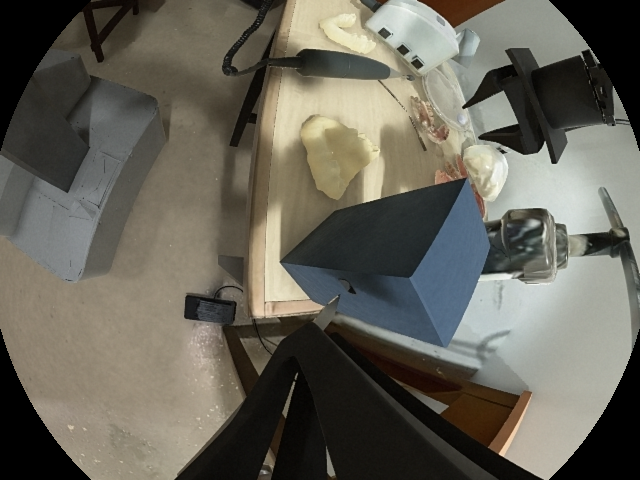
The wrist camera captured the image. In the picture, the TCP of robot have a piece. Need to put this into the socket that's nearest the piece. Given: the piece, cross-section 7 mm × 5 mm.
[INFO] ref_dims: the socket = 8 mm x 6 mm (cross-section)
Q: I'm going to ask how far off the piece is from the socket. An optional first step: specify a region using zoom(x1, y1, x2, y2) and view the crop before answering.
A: zoom(290, 240, 390, 340)
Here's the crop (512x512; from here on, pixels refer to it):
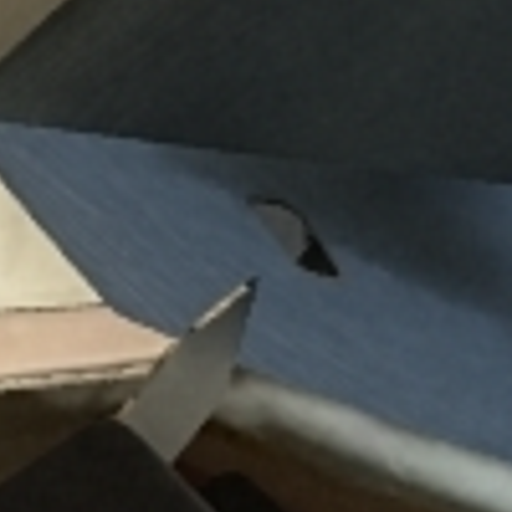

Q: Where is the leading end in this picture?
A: (256, 278)

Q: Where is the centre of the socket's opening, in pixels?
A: (296, 240)

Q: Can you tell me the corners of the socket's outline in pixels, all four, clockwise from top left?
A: (248, 201), (292, 209), (345, 280), (300, 269)

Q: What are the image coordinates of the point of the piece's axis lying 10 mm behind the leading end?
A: (178, 388)

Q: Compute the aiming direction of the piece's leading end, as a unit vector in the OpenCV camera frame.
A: [0.57, -0.68, 0.45]

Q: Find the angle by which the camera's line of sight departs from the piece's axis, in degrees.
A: 71

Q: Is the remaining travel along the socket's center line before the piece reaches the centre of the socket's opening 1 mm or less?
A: No

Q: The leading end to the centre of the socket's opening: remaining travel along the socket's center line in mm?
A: 6.4 mm

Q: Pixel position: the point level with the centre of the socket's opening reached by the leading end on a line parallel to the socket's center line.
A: (310, 217)

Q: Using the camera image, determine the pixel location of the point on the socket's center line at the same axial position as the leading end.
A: (245, 298)

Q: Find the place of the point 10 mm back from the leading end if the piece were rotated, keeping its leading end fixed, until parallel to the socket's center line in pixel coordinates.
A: (165, 379)

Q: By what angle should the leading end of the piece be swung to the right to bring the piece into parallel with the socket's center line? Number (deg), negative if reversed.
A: 6

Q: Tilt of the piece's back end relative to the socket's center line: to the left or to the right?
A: Right

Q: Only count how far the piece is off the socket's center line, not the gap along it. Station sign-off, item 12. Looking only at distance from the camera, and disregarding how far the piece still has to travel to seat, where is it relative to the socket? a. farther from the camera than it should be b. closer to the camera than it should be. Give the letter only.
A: b
